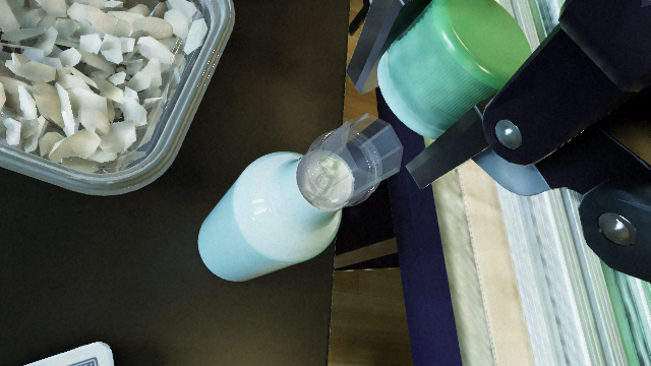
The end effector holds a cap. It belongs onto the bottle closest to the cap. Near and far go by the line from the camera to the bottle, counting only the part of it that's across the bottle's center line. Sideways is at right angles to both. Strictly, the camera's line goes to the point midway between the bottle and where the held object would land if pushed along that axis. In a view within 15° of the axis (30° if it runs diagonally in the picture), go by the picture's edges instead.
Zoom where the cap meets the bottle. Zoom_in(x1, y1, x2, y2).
zoom_in(250, 0, 540, 290)
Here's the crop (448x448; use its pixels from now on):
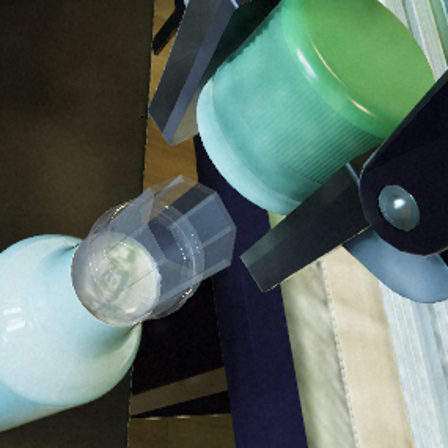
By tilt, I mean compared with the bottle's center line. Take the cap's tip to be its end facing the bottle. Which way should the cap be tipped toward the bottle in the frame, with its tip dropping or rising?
rising
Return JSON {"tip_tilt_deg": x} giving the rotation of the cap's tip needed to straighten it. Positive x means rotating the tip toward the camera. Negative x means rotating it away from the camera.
{"tip_tilt_deg": -4.5}
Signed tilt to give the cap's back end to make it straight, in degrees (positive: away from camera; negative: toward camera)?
-4.5°
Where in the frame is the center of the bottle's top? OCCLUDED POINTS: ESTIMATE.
(190, 226)
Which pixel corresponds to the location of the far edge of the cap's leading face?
(309, 114)
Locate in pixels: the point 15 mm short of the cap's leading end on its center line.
(339, 77)
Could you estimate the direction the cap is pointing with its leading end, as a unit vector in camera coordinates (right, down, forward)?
[-0.43, 0.40, 0.81]
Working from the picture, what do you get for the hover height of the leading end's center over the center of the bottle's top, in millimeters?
25.0
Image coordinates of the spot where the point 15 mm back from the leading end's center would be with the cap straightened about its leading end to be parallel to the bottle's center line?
(340, 87)
